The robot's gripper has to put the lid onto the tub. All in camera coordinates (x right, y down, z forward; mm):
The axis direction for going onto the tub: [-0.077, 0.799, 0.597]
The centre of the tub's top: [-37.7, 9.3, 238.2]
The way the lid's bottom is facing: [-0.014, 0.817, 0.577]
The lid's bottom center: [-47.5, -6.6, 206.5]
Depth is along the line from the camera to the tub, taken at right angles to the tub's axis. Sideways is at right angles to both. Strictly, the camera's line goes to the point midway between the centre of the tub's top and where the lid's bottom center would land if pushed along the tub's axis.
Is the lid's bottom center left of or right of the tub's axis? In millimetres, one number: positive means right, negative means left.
-14.8

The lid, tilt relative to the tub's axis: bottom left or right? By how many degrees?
Right, 3.3 degrees

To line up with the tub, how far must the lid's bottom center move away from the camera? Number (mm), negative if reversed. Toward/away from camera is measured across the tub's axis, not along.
13.4

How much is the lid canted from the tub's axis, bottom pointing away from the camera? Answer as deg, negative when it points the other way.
-2.2
